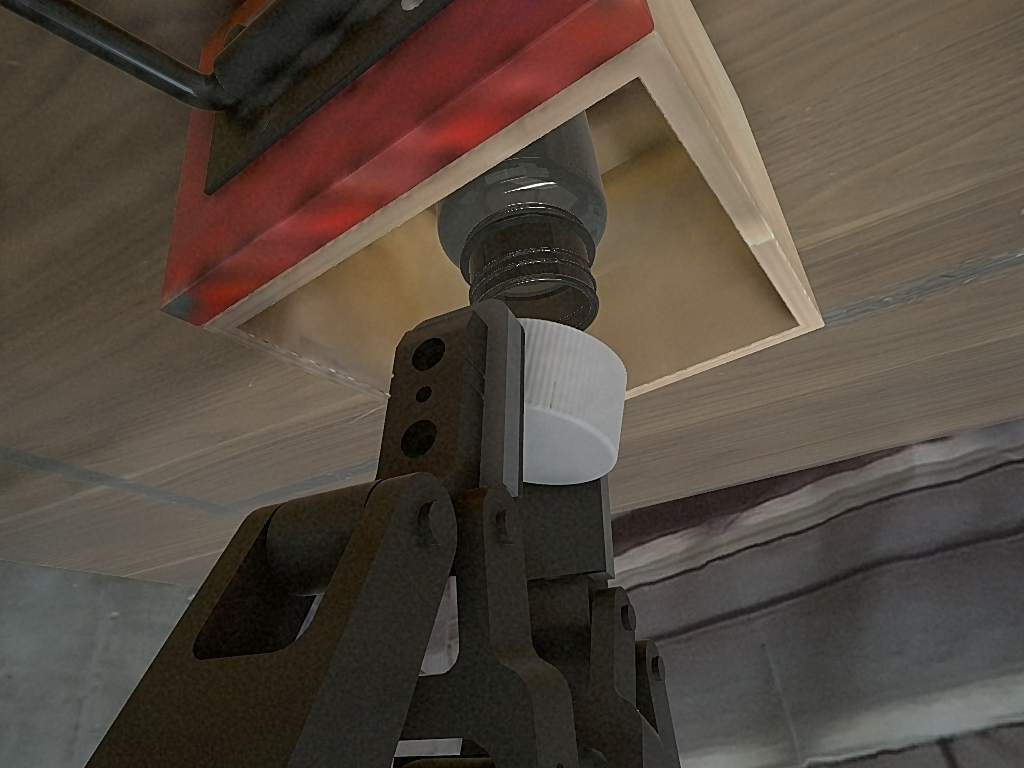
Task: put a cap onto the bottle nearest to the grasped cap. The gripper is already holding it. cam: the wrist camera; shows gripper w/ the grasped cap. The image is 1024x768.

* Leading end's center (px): x=538, y=369
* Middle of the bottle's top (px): x=536, y=317
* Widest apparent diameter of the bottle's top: 129 px
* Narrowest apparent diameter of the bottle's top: 70 px
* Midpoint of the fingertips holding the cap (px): x=514, y=403
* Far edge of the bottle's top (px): x=540, y=349
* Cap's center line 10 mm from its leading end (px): x=530, y=411
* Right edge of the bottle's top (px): x=600, y=308
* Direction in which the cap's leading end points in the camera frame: [0.18, -0.86, 0.48]
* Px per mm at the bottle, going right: 4.0
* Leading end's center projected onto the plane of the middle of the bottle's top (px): x=524, y=271
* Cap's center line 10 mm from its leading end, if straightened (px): x=544, y=412
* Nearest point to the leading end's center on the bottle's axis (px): x=549, y=408

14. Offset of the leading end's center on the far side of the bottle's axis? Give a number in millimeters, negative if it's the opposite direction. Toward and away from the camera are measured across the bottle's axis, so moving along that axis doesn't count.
-20.0

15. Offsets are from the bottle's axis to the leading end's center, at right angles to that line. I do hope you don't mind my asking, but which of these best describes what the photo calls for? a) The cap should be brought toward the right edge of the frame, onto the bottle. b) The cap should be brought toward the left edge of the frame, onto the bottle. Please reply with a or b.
a

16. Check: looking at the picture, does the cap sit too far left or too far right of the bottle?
Too far left

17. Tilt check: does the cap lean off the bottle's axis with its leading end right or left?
Right

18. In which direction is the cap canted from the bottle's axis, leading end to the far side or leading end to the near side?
Far side

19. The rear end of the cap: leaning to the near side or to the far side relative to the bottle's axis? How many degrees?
3.7° to the near side
